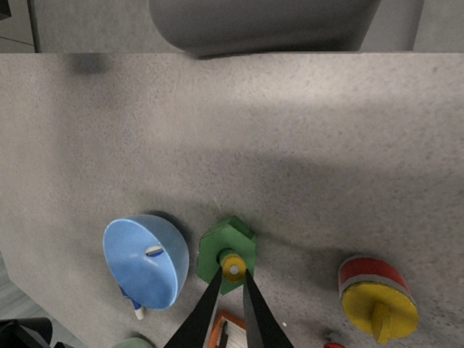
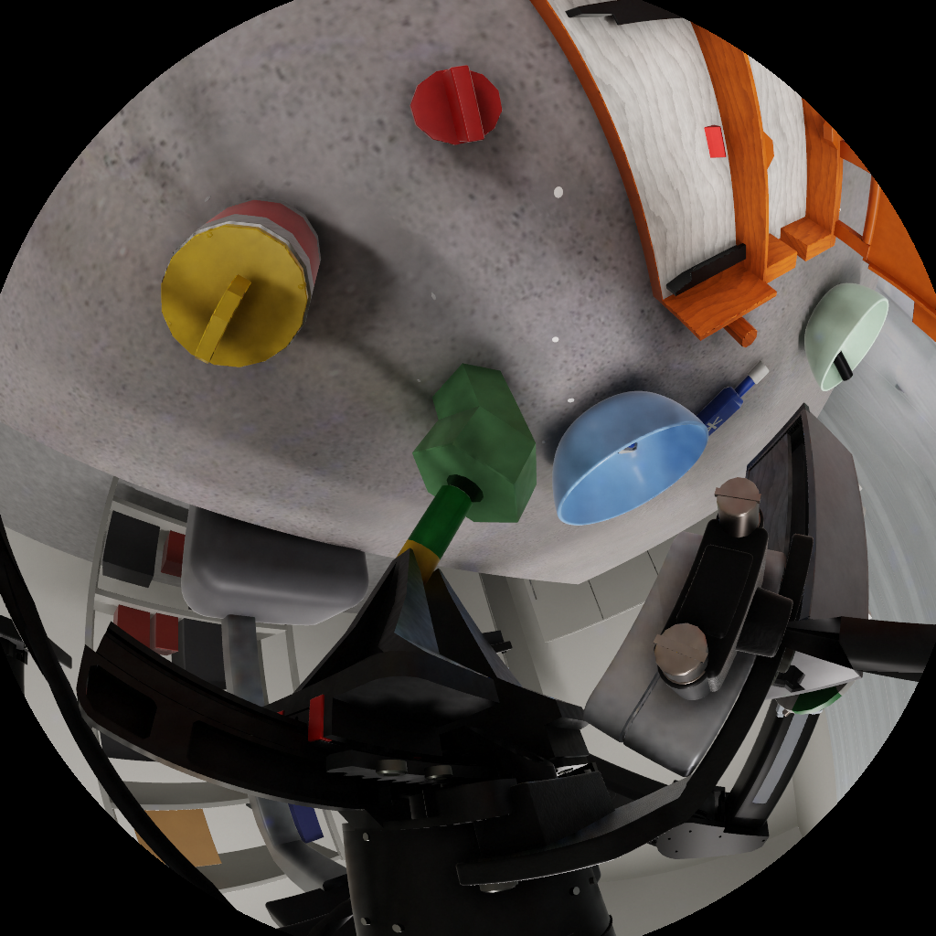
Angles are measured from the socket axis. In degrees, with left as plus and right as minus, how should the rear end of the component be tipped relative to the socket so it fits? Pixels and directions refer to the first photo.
-2°
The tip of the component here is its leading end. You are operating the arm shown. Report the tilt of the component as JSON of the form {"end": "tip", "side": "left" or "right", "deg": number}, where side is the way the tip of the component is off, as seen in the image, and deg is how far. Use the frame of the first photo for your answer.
{"end": "tip", "side": "right", "deg": 2}
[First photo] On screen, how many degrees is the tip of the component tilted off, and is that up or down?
2°, down
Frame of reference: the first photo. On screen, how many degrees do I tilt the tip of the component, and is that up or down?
2°, up
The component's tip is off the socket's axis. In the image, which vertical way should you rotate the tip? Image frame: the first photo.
Up
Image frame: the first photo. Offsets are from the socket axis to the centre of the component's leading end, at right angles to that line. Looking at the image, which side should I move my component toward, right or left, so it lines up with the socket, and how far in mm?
Left, 1 mm
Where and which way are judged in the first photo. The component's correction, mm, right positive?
-1 mm
